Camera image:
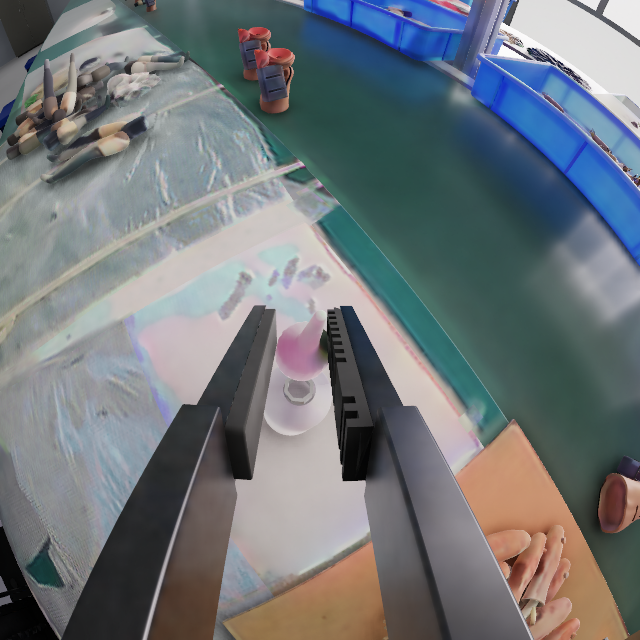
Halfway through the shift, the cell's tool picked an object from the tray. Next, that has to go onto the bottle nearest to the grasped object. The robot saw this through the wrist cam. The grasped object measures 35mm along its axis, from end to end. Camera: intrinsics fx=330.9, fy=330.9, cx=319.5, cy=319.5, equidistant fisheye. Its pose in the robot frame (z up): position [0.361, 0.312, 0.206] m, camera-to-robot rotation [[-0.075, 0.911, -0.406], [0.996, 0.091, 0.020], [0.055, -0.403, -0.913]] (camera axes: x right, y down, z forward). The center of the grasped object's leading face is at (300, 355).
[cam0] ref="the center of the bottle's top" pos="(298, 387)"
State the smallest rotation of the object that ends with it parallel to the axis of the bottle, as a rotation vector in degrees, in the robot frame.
[7, -2, 0]

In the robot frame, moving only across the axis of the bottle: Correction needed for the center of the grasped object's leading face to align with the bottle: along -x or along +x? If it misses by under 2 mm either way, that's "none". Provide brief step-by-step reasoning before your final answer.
Move right ≈ -0.7 mm, along [-0.07, 1.00, 0.00]
Move down in the image ≈ 2.6 mm, along [1.00, 0.07, 0.00]
x: -0.7 × -0.07 + 2.6 × 1.0 = 2.6 mm
Final answer: +x

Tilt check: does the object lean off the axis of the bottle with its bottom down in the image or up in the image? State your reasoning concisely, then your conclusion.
Bottom at (300, 355)
30 mm back along its center line: (315, 322)
If it were straight, that would be at (300, 316)
The difference has a component of 4.9 px down in the image
At about 3.95 px/mm, that's 4.9 / 3.95 = 1.2 mm
Its top leans asin(1.2 / 30) = 2° that way, so its bottom points up in the image
Final answer: Up

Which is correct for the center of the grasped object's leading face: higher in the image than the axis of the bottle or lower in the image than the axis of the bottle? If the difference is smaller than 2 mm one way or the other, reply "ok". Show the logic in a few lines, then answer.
Bottom at (300, 355), bottle at (298, 387)
Gap along the axis ≈ 35.1 mm
Pushed straight on, it lands at (300, 381)
Its miss has a component of 6.1 px up in the image
Scale that way ≈ 2.33 px/mm
Offset = 6.1 / 2.33 = 2.6 mm
Final answer: Higher

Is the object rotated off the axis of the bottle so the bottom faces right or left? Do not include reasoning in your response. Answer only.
Left

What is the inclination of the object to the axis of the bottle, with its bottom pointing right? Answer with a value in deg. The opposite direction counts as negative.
-6

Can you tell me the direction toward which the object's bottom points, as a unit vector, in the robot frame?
[-0.03, -0.12, -0.99]
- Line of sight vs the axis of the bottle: 12 deg
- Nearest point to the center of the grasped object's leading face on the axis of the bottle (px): (298, 363)
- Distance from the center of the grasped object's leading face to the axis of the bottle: 2.7 mm
